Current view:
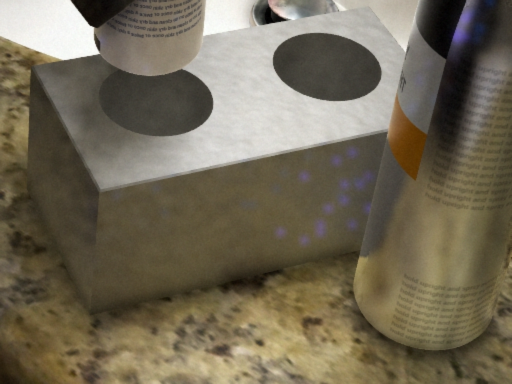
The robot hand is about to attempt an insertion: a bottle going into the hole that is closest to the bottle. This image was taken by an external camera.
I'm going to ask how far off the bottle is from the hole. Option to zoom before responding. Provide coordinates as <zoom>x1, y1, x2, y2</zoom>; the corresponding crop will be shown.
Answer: <zoom>10, 0, 240, 230</zoom>
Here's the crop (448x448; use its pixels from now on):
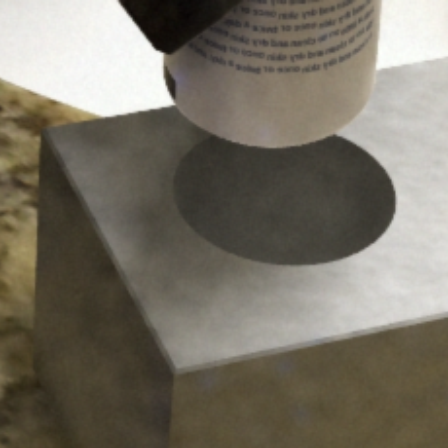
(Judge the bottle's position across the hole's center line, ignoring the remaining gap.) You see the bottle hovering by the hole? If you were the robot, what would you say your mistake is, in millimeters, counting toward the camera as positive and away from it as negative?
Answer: -4.3 mm
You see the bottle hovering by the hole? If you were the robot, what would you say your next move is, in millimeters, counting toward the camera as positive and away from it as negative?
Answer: +4.3 mm
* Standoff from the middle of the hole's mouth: 20.0 mm
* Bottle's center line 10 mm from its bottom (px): (270, 43)
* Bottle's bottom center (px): (268, 87)
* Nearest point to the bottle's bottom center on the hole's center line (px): (293, 104)
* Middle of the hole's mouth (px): (284, 192)
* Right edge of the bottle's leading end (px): (368, 95)
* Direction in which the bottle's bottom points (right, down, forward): [-0.09, 0.71, 0.70]
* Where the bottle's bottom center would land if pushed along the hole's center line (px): (260, 175)
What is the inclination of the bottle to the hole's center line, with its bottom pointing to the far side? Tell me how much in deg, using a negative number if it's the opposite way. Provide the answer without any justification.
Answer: 3
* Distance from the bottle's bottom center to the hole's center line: 6.4 mm
